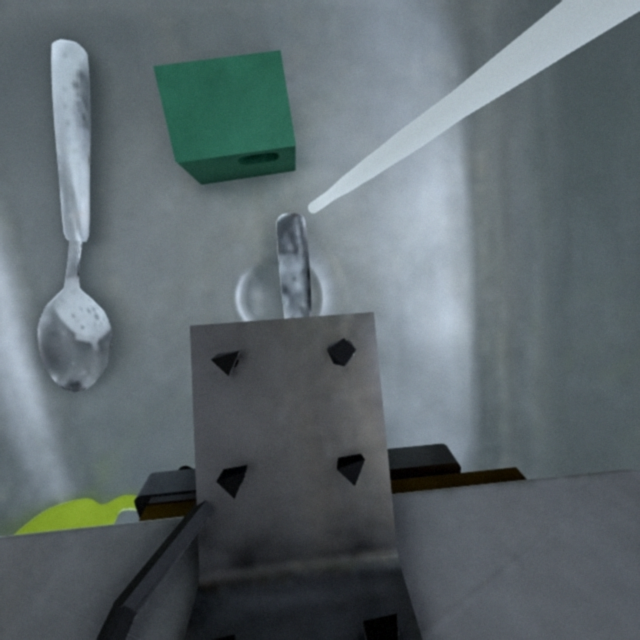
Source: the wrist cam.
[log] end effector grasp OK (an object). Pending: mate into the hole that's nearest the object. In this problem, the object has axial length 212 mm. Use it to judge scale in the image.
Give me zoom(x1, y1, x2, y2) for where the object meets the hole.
zoom(150, 90, 410, 350)
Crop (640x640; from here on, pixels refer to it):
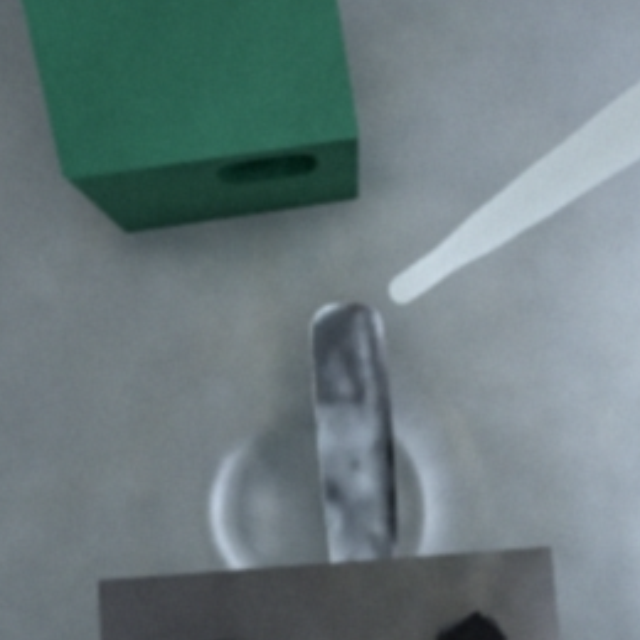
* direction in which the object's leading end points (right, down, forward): [-0.07, -1.00, -0.01]
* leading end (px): [345, 306]
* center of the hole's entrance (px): [268, 169]
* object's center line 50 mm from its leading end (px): [362, 535]

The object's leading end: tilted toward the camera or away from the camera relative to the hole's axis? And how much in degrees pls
away, 9 deg
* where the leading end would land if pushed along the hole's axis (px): [320, 162]

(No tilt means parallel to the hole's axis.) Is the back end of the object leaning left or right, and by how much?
Left, 6°

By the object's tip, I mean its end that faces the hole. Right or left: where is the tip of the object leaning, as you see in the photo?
right
